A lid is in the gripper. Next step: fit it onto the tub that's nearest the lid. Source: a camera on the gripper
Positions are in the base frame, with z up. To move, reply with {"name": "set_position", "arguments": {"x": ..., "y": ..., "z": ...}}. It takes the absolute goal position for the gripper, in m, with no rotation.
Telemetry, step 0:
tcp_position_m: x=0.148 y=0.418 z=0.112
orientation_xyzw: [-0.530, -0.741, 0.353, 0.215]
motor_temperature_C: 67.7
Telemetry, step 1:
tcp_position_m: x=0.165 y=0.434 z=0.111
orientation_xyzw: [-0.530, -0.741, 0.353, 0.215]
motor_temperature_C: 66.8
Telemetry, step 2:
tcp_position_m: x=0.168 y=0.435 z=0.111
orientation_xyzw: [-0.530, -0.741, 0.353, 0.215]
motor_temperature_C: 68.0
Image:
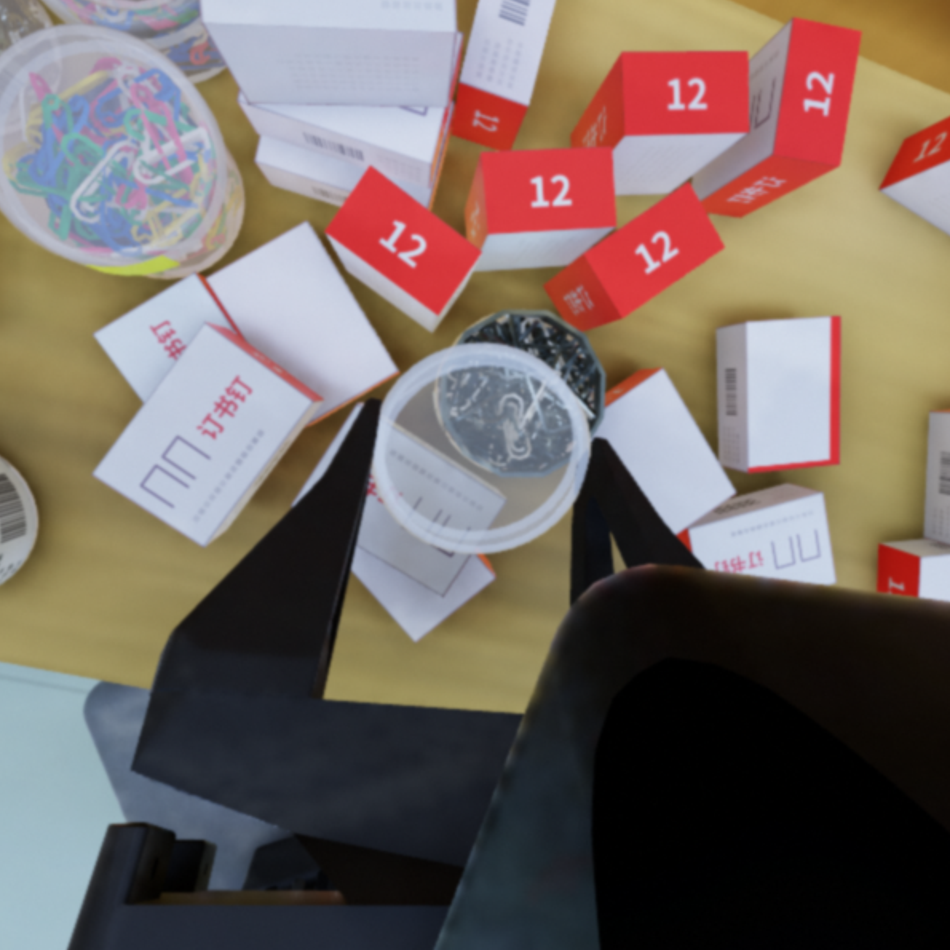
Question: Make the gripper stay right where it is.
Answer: {"name": "set_position", "arguments": {"x": 0.168, "y": 0.435, "z": 0.111}}

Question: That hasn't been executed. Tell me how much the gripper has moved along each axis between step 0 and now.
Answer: x=0.020 y=0.017 z=-0.001

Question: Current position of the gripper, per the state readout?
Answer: x=0.168 y=0.435 z=0.111
